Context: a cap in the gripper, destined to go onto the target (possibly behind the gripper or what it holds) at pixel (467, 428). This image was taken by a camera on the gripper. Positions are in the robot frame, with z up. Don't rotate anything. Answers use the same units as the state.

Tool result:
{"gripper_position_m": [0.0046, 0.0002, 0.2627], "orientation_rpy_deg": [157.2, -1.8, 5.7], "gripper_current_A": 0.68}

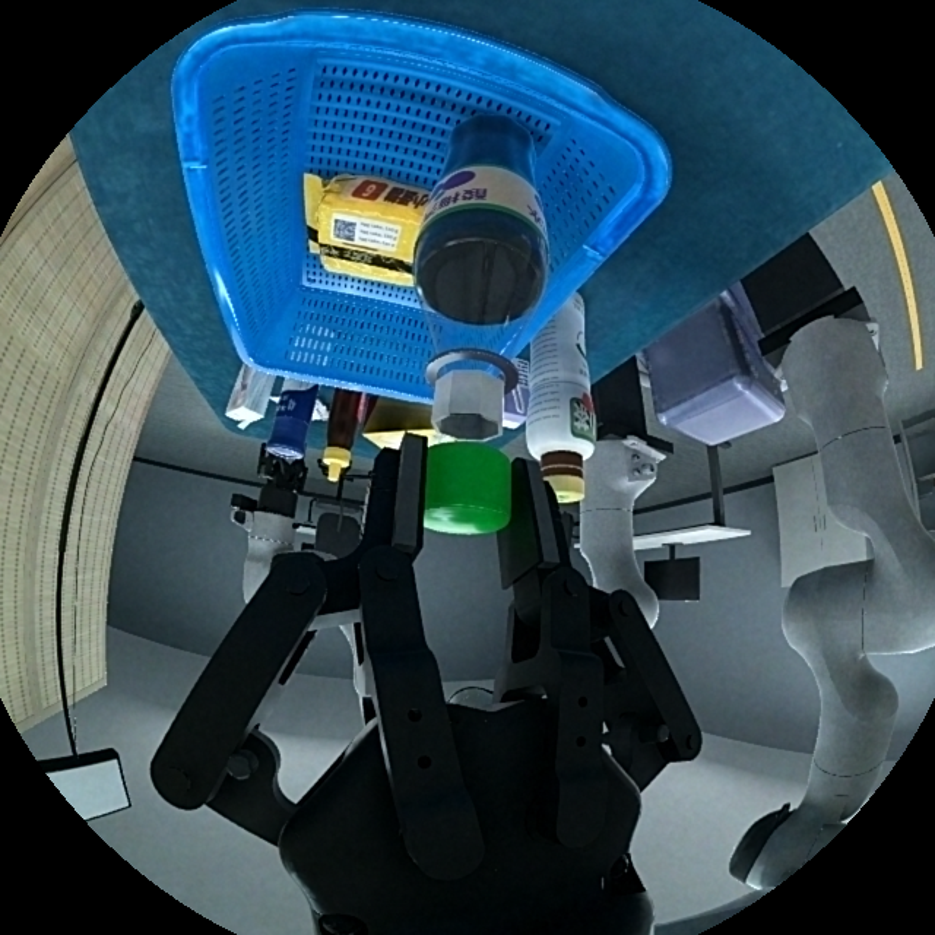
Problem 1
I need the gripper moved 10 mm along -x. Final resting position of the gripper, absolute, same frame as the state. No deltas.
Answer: [-0.0054, 0.0002, 0.2627]
